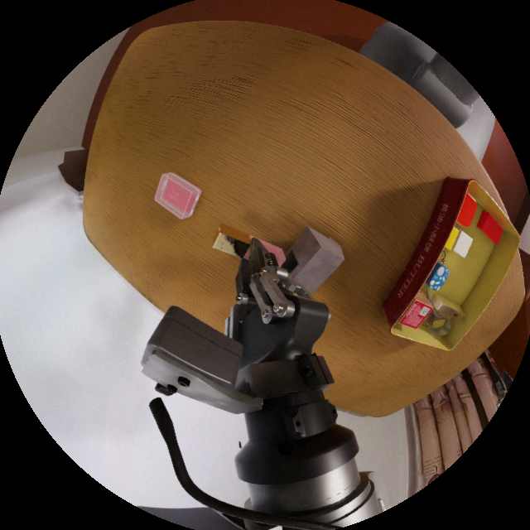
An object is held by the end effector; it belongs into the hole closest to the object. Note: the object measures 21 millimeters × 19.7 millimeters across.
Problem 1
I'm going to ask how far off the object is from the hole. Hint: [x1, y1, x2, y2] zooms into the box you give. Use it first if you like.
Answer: [230, 220, 330, 320]
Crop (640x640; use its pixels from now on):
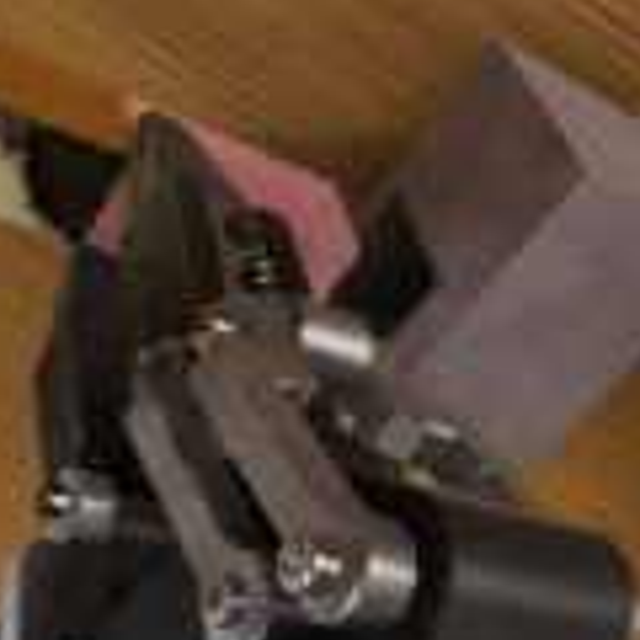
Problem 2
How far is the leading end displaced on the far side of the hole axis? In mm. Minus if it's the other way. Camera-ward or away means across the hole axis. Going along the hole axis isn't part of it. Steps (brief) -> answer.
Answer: Leading end at (319, 255), hole at (377, 282)
Gap along the axis ≈ 9.4 mm
Pushed straight in, it lands at (359, 270)
Its miss has a component of 21.7 px away from the camera
Scale that way ≈ 2.96 px/mm
Offset = 21.7 / 2.96 = 7.3 mm
Answer: +7.3
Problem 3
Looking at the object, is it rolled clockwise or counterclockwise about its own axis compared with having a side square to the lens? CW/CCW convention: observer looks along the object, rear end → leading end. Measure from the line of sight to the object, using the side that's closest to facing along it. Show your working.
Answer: Across its leading end, its midline runs from (290, 292) to (350, 217)
Square to the camera, that would run from (299, 304) to (339, 206)
So it's rolled about 30° clockwise
Answer: clockwise
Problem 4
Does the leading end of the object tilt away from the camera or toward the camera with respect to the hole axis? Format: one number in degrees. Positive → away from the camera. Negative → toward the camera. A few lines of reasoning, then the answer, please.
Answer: If it were straight, the object would be seen about 59° from end-on
It's seen about 60° from end-on
Its rear end leans 60 - 59 = 1° away from the camera, so its leading end points toward the camera
Answer: -1
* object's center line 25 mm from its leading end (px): (205, 209)
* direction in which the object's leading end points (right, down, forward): [0.84, 0.31, 0.45]
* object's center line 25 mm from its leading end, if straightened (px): (205, 211)
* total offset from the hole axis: 7.4 mm
